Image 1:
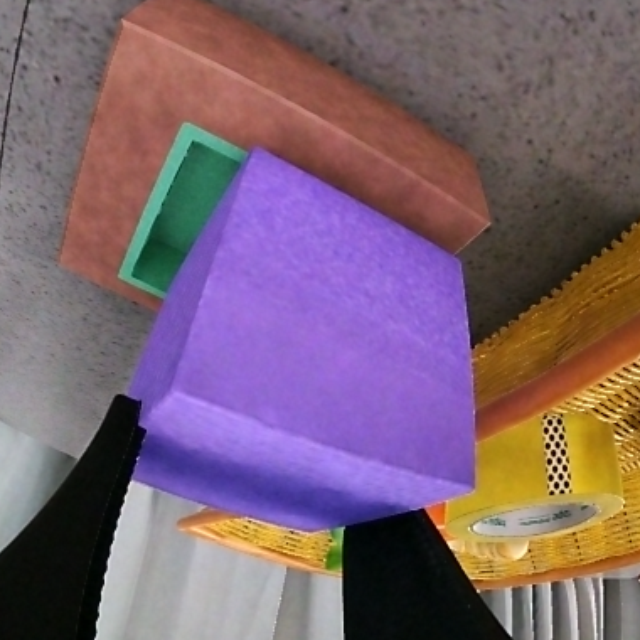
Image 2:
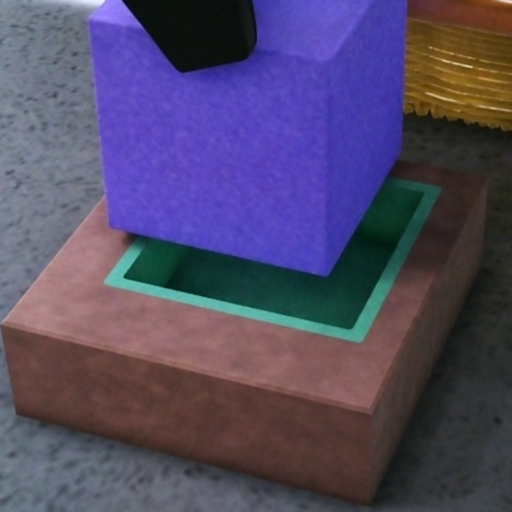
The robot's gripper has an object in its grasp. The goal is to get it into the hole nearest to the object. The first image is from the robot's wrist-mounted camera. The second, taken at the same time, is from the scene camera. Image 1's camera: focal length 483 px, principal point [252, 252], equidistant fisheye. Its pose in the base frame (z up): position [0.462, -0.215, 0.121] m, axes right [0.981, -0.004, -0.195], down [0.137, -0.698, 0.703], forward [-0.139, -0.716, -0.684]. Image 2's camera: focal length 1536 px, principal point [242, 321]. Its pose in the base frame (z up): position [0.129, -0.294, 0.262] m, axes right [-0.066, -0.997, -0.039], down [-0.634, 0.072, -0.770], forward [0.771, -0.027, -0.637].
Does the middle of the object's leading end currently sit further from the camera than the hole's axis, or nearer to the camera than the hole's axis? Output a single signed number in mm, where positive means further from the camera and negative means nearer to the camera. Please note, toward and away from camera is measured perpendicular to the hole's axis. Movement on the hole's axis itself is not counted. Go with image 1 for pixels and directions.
-5
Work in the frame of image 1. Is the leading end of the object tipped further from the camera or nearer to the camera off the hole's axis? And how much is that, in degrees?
Nearer, 1 degree
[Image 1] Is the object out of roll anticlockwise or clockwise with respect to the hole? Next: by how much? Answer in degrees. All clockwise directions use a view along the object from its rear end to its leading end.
0 degrees
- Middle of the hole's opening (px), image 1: [251, 264]
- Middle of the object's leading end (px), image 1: [304, 272]
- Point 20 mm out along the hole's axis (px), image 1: [236, 320]
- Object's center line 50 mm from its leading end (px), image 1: [273, 448]
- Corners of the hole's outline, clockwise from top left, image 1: [192, 138], [403, 249], [292, 349], [129, 276]
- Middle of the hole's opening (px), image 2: [278, 233]
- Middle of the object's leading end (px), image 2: [259, 189]
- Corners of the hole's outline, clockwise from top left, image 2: [215, 151], [426, 191], [351, 330], [121, 278]
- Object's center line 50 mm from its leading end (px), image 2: [254, 17]
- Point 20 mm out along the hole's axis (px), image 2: [276, 168]
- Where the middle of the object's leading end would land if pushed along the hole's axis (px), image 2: [259, 200]
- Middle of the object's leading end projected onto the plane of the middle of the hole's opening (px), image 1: [305, 263]
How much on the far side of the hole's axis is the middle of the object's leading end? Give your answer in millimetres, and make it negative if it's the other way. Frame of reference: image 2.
15
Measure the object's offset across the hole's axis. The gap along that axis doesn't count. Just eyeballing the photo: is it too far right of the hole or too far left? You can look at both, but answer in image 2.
It's too far left.
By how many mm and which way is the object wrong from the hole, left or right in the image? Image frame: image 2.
5 mm left
